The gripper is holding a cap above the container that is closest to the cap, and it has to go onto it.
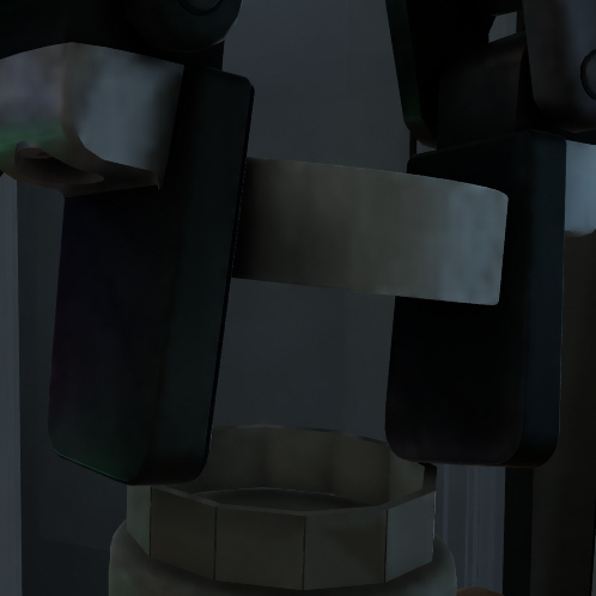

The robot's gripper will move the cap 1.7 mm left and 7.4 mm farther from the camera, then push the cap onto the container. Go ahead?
Not yet. Tilt the cap's back end 4 degrees left and 9 degrees closer to the camera, pivoting on its lower end. Then make that move, and push it straight on.

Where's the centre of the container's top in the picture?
(281, 464)

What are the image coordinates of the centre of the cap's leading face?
(301, 283)

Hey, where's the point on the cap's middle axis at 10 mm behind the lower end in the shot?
(310, 193)

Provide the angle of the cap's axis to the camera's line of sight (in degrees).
90 degrees

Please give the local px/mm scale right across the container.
8.6

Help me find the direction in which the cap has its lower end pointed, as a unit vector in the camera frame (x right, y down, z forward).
[-0.11, 0.99, -0.03]

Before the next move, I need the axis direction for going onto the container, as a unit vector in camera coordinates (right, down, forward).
[-0.01, 0.99, 0.11]

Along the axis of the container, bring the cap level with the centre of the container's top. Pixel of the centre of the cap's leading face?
(295, 484)
